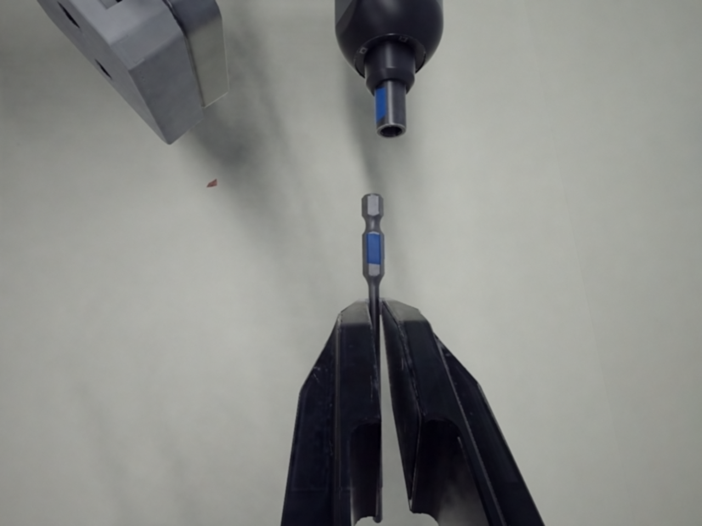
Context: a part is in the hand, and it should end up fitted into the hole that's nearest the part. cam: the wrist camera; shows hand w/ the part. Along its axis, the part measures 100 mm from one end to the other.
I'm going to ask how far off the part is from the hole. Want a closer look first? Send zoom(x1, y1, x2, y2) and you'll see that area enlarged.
zoom(260, 100, 450, 290)
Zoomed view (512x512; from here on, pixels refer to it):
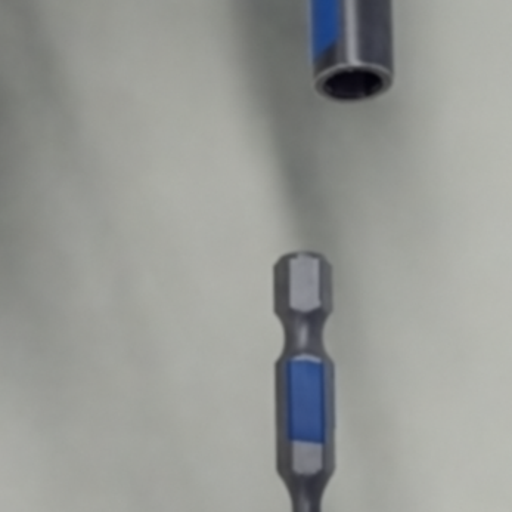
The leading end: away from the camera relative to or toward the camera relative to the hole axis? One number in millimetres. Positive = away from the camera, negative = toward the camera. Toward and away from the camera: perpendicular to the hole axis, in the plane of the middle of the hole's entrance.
-1.7
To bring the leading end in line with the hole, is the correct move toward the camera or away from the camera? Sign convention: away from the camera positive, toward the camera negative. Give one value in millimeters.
1.7
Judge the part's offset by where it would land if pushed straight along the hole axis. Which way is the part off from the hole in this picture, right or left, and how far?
Left, 6.5 mm
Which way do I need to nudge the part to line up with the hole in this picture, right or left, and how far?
Right, 6.5 mm
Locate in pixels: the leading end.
(302, 256)
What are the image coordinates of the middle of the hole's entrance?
(353, 85)
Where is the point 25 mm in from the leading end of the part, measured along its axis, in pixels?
(305, 466)
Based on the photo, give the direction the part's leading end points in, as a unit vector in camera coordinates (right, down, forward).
[-0.01, -1.00, 0.06]
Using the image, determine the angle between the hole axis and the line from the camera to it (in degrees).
64 degrees
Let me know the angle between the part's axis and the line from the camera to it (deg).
76 degrees
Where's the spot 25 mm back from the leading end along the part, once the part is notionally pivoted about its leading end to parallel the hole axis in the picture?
(305, 466)
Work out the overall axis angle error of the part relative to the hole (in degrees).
2 degrees
